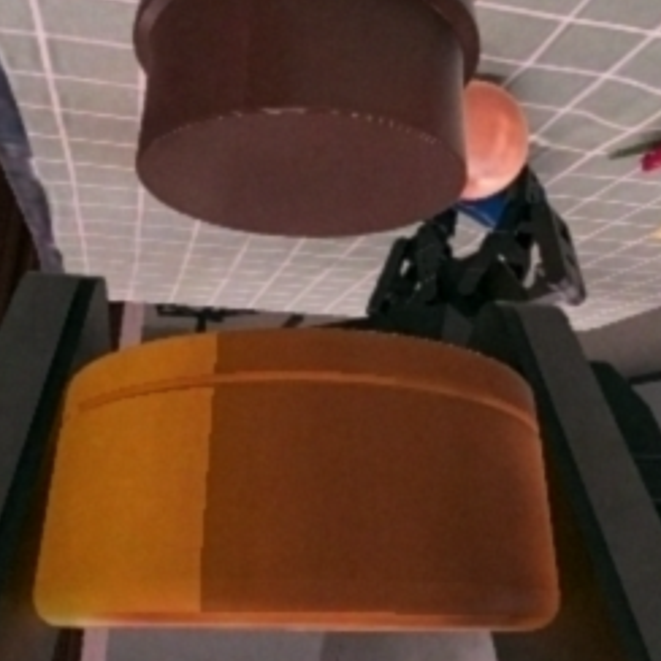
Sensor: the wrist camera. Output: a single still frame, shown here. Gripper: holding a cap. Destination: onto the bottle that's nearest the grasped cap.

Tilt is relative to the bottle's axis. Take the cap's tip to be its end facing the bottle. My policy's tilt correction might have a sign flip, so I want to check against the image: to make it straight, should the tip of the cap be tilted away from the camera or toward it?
The tip should be tilted toward the camera.
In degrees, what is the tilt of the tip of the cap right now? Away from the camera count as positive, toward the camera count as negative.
+10°
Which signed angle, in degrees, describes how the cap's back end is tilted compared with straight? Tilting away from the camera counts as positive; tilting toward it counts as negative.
-10°
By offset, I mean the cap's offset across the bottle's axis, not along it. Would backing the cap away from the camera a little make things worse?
No
